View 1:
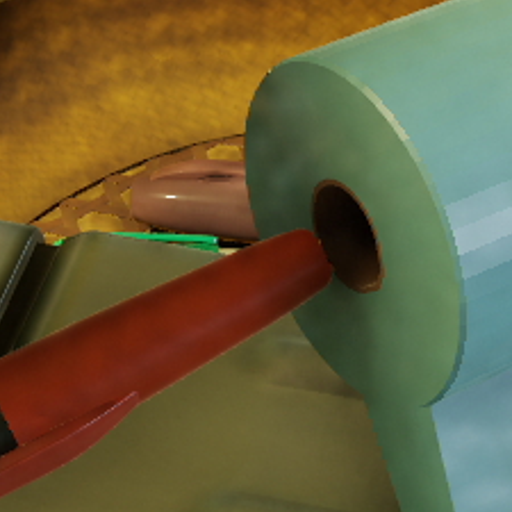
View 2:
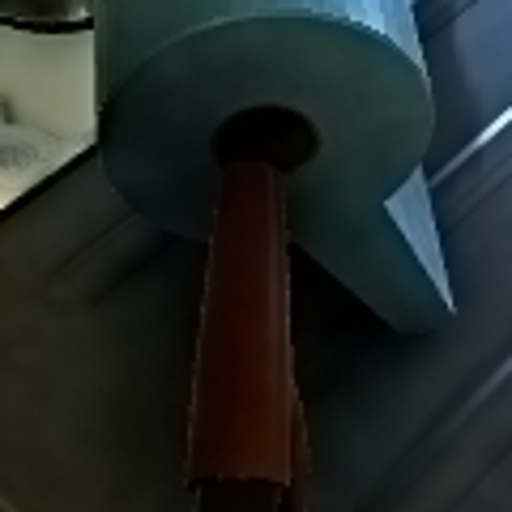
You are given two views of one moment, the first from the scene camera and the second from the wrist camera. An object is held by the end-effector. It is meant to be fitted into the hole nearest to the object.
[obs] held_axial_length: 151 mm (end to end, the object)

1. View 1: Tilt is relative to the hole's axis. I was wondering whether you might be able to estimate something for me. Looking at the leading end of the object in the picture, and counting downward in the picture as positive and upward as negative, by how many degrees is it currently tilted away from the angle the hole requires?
-5°

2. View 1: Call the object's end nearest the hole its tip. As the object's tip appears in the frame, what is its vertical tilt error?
Tip tilted up

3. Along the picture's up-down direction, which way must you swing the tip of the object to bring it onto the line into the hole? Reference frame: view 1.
Downward

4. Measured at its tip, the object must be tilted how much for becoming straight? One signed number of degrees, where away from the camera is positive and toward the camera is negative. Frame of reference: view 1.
+15°

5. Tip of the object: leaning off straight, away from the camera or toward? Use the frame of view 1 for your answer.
Toward

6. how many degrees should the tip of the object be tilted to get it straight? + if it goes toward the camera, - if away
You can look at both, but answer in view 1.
-15°

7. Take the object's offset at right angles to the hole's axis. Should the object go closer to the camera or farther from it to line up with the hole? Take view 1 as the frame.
Closer

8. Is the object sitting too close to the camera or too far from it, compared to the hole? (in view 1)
Too far
